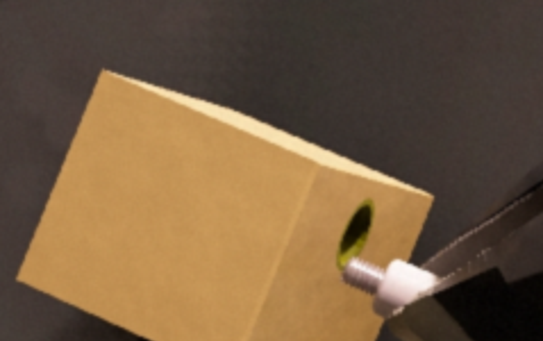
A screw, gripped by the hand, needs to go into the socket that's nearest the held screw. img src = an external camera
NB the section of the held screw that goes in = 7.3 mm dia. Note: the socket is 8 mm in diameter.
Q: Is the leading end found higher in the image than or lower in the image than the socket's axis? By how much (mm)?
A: lower, 4.2 mm
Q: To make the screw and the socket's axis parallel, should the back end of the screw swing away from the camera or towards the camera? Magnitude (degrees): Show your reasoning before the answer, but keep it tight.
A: Leading end at (344, 267)
10 mm back along its center line: (419, 301)
If it were straight, that would be at (416, 299)
The difference has a component of 5.6 px away from the camera
At about 2.55 px/mm, that's 5.6 / 2.55 = 2.2 mm
Its back end leans asin(2.2 / 10) = 13° that way, so its leading end points towards the camera
Answer: towards, 13°
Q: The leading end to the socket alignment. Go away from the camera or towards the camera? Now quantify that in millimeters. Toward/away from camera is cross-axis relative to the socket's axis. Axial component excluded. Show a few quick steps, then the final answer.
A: Leading end at (344, 267), socket at (355, 234)
Gap along the axis ≈ 4.0 mm
Pushed straight in, it lands at (316, 255)
Its miss has a component of 27.6 px towards the camera
Scale that way ≈ 2.69 px/mm
Offset = 27.6 / 2.69 = 10.3 mm
Answer: away, 10.3 mm
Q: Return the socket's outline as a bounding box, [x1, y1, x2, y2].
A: [339, 204, 371, 264]
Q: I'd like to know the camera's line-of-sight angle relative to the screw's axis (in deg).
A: 84°
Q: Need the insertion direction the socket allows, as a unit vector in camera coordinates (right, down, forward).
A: [-0.86, -0.36, 0.35]
